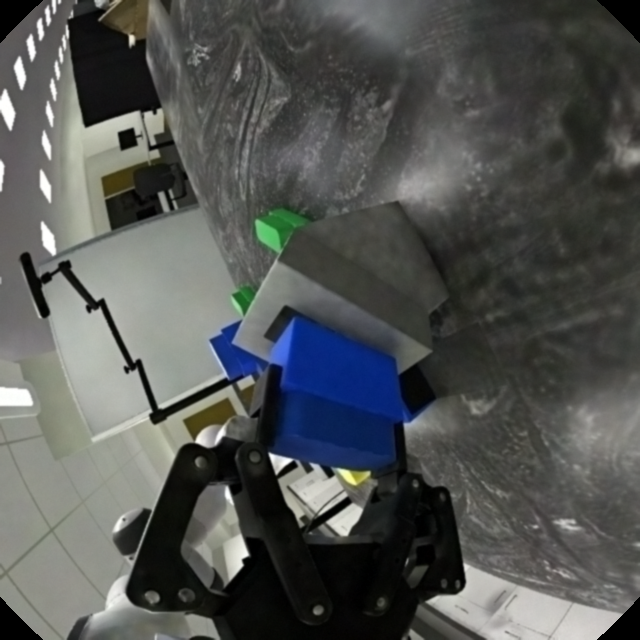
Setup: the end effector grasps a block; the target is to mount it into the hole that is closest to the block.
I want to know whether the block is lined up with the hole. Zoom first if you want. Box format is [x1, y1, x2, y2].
[210, 250, 440, 480]
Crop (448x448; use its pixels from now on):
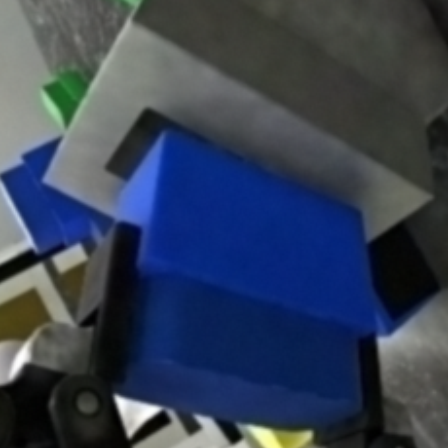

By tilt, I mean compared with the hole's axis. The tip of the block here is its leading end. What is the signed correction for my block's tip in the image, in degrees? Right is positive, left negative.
7°

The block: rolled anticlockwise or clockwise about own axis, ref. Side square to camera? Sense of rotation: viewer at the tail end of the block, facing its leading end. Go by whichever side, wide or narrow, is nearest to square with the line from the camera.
Clockwise

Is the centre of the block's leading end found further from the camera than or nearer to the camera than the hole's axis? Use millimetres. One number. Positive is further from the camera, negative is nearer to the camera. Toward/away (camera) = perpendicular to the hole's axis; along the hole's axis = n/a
-4.1

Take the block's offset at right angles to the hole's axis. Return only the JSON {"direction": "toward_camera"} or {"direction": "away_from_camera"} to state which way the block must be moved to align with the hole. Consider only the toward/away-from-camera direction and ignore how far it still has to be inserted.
{"direction": "away_from_camera"}
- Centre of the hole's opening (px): (219, 189)
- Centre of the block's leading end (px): (242, 203)
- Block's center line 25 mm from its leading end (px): (241, 279)
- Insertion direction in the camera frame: [0.17, -0.69, 0.70]
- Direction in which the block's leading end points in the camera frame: [0.05, -0.70, 0.71]
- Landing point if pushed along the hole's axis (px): (246, 185)
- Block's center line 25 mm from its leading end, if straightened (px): (228, 278)
